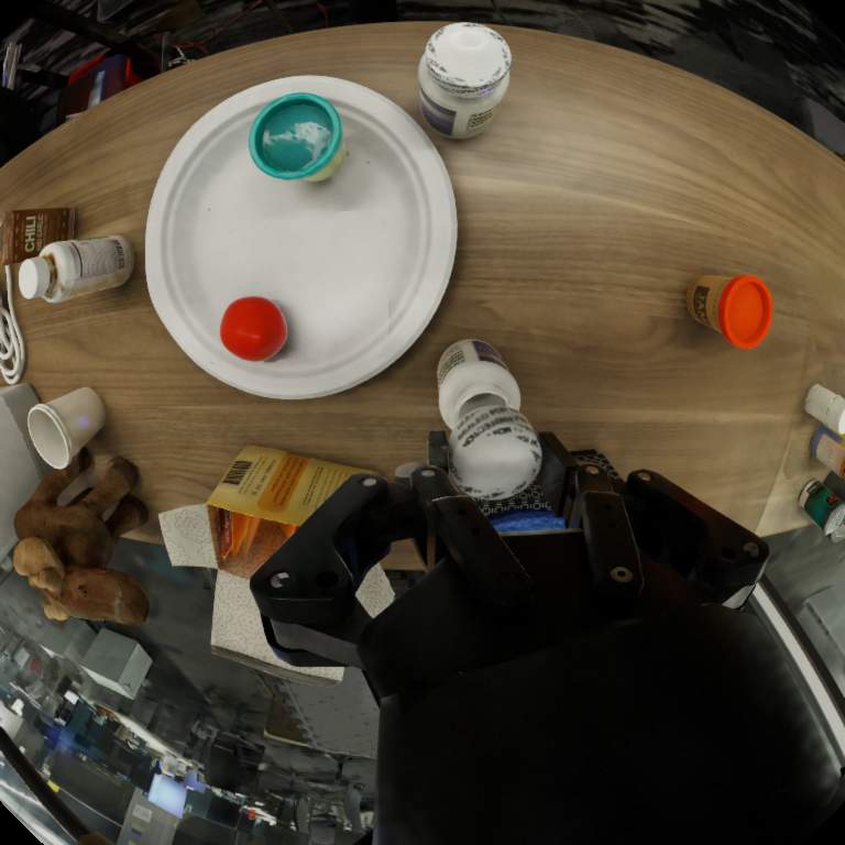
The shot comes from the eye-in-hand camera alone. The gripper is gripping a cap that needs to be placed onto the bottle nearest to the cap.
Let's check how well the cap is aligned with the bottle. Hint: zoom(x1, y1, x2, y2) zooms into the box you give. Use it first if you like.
zoom(420, 350, 570, 500)
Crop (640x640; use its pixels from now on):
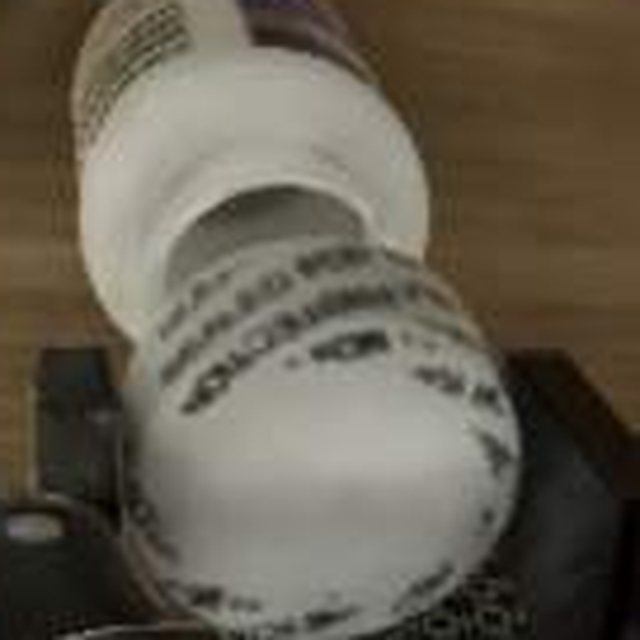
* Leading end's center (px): (306, 391)
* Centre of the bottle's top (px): (277, 295)
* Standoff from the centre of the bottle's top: 29.9 mm
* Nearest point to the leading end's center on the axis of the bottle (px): (313, 417)
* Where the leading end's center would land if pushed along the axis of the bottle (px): (270, 271)
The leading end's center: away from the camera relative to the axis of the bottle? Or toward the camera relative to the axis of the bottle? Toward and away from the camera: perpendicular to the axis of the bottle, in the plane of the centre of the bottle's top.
Toward
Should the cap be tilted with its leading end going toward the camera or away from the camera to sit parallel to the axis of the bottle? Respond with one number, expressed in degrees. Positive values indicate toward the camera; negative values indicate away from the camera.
-7
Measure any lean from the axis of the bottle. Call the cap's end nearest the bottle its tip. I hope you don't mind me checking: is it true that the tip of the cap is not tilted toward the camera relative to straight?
No
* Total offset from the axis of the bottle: 3.2 mm
